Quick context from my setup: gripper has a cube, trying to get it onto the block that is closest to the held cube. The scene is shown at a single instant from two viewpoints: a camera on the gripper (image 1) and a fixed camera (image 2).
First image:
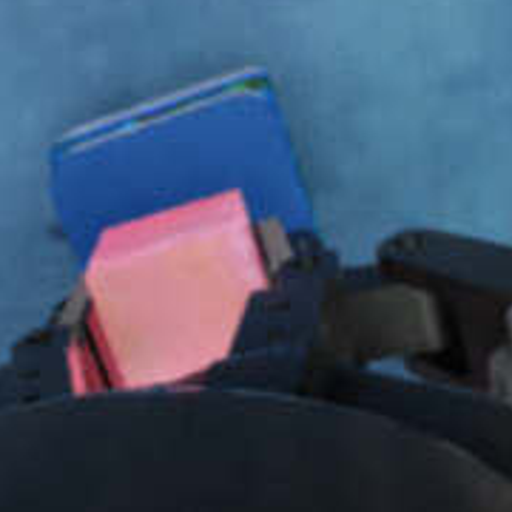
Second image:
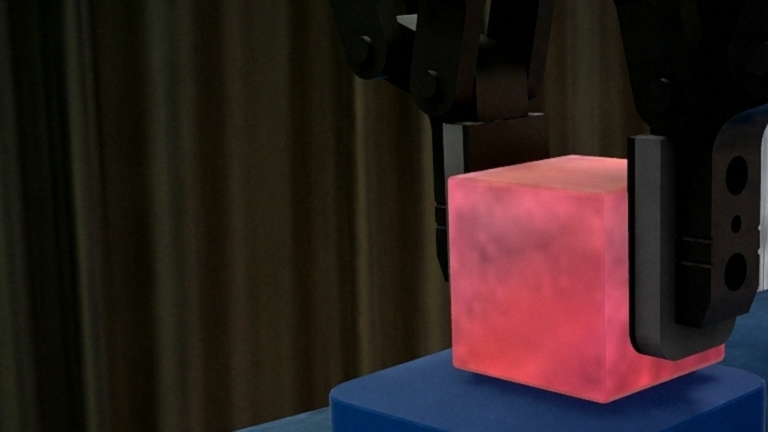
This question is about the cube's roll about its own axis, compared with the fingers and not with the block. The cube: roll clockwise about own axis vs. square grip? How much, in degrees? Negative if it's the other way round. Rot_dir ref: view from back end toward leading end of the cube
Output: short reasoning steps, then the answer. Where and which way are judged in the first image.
Across its leading end, its midline runs from (125, 293) to (259, 253)
Square in the fingers, that would run from (125, 292) to (259, 253)
So it's rolled about 0°
Final answer: 0

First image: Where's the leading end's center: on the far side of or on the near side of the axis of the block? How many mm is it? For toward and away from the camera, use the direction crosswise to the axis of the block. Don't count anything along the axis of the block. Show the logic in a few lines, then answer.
The first image: leading end at (191, 273), block at (192, 237)
The second image: leading end at (588, 364), block at (546, 385)
Let g be the gap along the axis, d the offset away from the first image's camera, and s the offset to the right in the first image
s ≈ 0.4 mm
In the first image it looks 9.1 mm out along the axis: 0.27 g + 0.96 d = 9.1
In the second image it looks 3.7 mm out along the axis: 0.96 g + 0.14 d + 0.26 s = 3.7
Solving: g = 2.5 mm, d = 8.8 mm
Final answer: far side, 8.8 mm

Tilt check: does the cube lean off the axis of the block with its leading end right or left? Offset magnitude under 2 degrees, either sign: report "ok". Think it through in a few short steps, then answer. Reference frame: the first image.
Leading end at (191, 273)
30 mm back along its center line: (190, 318)
If it were straight, that would be at (189, 318)
The difference has a component of 1.6 px right
At about 4.68 px/mm, that's 1.6 / 4.68 = 0.3 mm
Its back end leans asin(0.3 / 30) = 1° that way, so its leading end points left
Final answer: ok

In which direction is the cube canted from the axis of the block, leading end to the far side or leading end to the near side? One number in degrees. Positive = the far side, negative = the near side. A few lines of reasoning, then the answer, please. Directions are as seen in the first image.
If it were straight, the cube would be seen about 19° from end-on
It's seen about 19° from end-on
Its back end leans 19 - 19 = 0°
Final answer: 0

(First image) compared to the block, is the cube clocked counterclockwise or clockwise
clockwise

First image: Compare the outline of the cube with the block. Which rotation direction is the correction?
Counterclockwise
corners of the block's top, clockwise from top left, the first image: (37, 164), (268, 83), (341, 305), (123, 375)
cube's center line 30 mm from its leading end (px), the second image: (586, 201)
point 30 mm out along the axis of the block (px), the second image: (544, 221)
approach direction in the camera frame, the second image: [0.03, 0.98, 0.18]
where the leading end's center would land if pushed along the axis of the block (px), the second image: (588, 377)
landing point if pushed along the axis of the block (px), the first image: (191, 270)

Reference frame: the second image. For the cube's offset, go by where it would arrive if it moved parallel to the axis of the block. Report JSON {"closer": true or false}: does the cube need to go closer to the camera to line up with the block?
{"closer": true}

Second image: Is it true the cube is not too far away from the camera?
No
